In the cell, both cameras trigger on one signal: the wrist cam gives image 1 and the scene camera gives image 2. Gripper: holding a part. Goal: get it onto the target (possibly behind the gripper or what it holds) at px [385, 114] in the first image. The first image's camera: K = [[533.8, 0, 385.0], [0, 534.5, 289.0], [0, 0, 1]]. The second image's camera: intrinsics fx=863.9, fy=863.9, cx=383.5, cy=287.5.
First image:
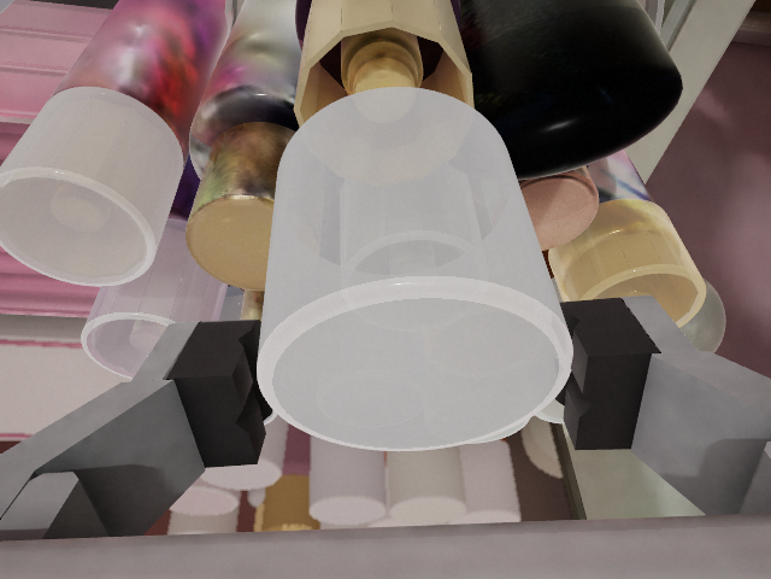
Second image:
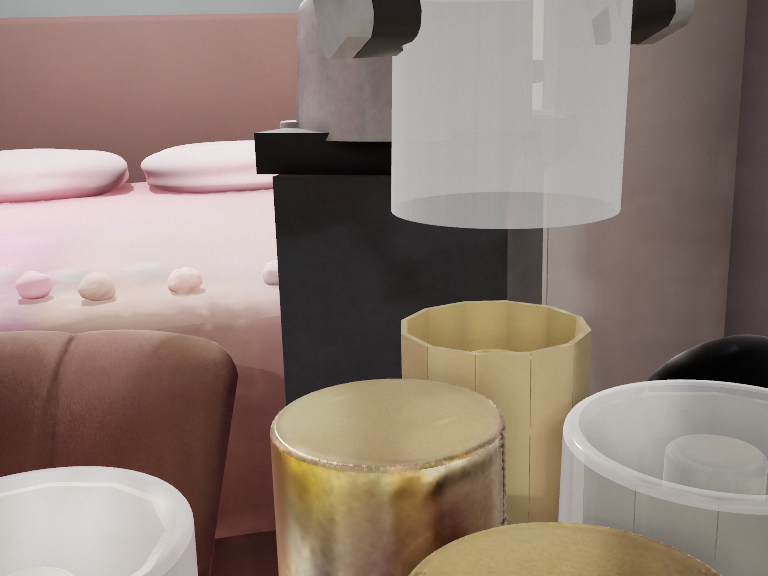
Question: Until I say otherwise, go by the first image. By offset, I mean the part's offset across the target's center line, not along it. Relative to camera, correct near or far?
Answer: Near

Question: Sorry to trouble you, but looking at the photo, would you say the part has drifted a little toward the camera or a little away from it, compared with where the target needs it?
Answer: away

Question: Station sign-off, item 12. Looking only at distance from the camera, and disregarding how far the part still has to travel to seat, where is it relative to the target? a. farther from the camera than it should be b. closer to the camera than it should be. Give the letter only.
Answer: a

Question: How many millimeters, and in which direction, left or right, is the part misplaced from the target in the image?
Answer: 0.8 mm, right

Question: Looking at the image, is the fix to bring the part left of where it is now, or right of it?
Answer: The fix is to bring it left.

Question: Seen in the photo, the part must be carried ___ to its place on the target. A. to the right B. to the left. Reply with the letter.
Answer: B
